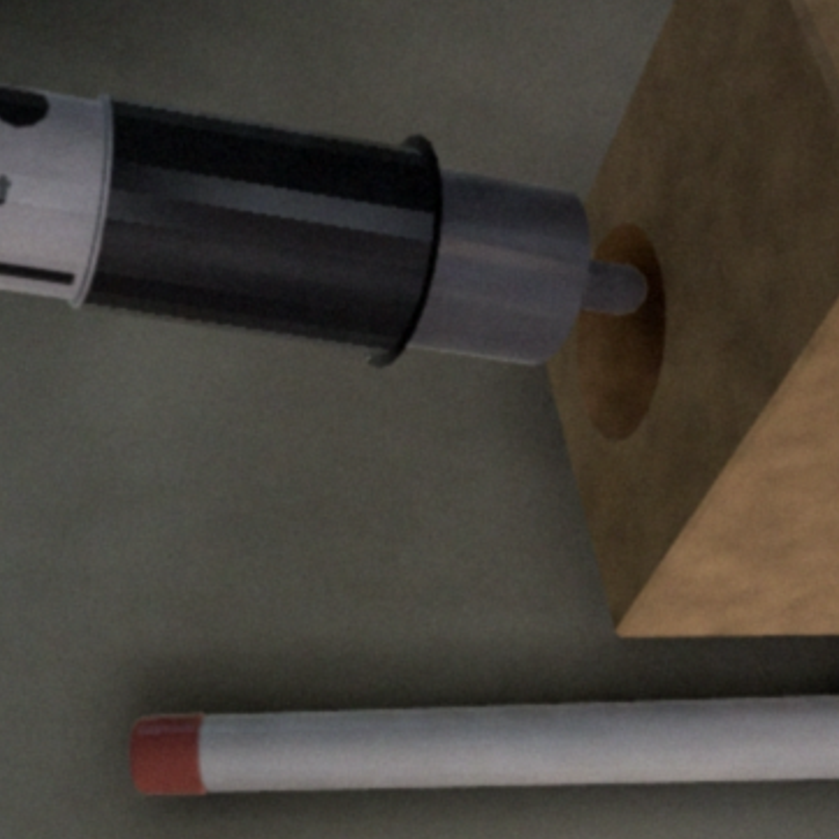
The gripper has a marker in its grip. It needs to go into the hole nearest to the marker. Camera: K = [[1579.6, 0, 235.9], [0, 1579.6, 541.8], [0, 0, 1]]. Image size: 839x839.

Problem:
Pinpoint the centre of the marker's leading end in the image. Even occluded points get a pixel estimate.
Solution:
(643, 293)
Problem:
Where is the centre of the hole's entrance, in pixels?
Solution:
(618, 333)
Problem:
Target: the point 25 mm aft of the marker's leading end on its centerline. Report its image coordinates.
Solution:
(384, 250)
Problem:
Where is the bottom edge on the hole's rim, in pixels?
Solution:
(611, 441)
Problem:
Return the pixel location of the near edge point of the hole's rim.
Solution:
(665, 336)
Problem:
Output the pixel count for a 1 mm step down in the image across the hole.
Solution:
10.4
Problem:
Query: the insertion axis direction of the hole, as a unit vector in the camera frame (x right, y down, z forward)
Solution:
[0.99, 0.00, 0.17]
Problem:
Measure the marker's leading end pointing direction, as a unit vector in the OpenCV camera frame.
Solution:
[0.96, 0.10, 0.27]
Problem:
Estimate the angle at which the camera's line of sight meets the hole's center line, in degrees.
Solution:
67
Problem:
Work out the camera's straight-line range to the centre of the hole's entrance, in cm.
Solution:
15.9 cm
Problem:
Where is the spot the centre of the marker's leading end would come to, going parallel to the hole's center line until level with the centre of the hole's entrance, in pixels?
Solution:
(669, 293)
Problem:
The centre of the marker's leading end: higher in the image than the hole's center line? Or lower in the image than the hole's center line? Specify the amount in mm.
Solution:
3.8 mm higher
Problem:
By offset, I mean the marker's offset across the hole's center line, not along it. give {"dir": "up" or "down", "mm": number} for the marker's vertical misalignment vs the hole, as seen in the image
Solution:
{"dir": "up", "mm": 3.8}
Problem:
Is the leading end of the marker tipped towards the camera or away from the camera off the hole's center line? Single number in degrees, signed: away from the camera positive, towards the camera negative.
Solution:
5
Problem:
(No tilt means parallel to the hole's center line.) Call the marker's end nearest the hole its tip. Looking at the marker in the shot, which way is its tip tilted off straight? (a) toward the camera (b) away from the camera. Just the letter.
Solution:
b
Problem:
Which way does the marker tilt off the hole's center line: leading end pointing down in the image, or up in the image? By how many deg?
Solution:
7° down
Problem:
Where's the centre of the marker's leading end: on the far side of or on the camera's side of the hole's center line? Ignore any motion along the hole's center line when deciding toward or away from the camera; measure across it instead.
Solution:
Camera's side
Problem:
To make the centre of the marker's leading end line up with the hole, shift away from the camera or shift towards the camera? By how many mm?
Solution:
10.8 mm away
